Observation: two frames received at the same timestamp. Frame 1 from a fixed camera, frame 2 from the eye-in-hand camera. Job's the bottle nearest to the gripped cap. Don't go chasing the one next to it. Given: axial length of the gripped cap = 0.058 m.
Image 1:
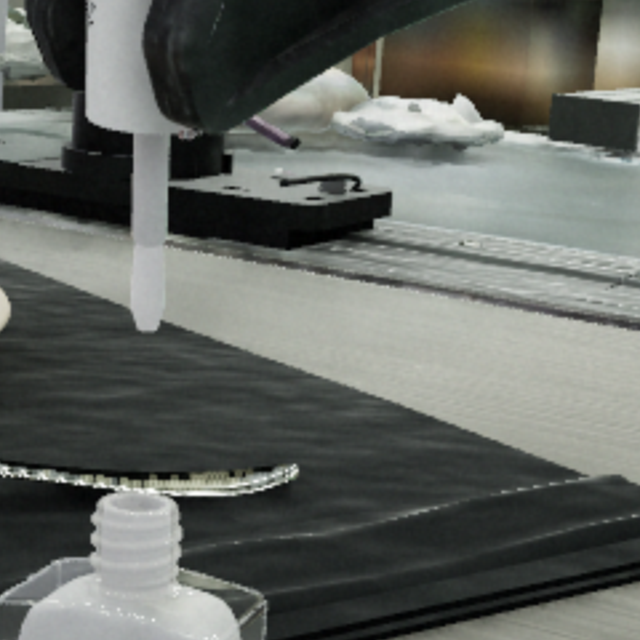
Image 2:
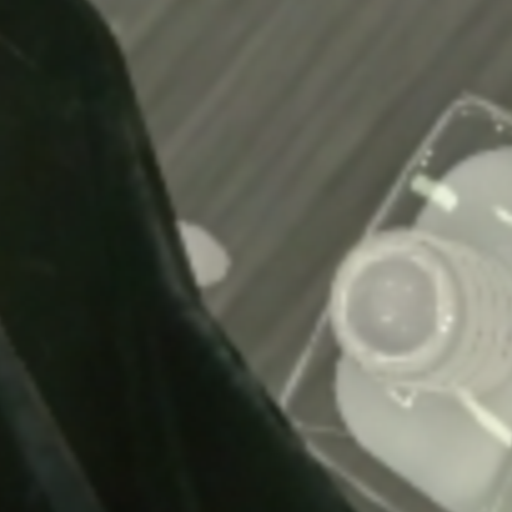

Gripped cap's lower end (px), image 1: (147, 328)
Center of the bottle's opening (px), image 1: (138, 502)
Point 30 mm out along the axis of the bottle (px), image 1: (149, 277)
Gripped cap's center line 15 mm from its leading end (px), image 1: (149, 214)
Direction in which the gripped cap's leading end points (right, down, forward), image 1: [-0.06, 0.93, 0.36]
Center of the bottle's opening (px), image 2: (389, 304)
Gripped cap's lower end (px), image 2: (216, 264)
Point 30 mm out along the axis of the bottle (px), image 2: (201, 258)
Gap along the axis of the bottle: 23.7 mm
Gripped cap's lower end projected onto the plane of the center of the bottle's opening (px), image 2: (364, 300)
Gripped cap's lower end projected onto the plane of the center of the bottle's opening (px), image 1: (138, 507)

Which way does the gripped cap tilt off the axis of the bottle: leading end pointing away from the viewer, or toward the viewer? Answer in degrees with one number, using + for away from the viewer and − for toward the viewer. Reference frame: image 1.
8

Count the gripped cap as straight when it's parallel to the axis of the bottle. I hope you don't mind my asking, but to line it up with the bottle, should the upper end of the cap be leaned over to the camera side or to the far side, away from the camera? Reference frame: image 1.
Far side

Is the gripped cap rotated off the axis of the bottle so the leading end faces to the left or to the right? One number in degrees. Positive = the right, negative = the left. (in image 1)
1

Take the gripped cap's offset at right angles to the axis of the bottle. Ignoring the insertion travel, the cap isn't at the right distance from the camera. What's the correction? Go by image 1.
Move it farther from the camera.

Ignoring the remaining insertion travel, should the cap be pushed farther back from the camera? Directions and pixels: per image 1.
Yes.

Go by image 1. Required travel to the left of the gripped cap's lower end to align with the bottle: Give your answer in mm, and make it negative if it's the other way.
0.1
